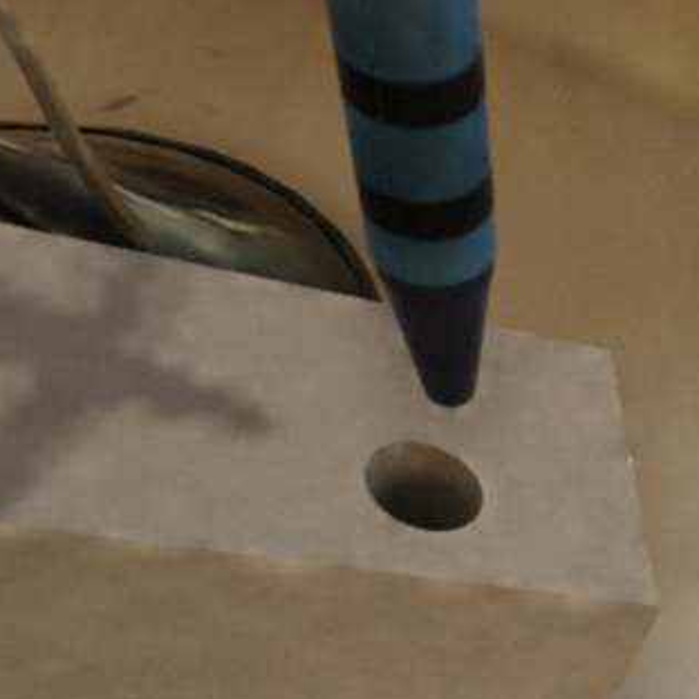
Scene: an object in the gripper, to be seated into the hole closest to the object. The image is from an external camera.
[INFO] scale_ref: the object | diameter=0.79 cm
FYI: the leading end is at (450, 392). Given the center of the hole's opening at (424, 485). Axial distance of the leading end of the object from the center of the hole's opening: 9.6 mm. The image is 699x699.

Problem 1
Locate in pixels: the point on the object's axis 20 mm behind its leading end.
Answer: (418, 129)
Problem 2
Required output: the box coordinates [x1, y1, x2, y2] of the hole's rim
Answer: [364, 441, 483, 531]
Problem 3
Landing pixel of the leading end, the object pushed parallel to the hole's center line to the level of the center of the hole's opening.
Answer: (422, 488)
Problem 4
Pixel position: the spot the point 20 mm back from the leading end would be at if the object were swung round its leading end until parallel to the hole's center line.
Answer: (525, 138)
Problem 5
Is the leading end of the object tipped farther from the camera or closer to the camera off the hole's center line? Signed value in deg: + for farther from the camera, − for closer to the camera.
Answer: 6.2
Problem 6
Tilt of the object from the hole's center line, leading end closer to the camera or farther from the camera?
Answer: farther
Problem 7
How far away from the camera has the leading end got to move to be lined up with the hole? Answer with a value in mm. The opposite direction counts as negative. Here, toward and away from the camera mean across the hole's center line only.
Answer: 0.4
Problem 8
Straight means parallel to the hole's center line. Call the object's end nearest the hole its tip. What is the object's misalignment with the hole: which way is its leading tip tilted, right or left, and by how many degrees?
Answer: Right, 16.5 degrees
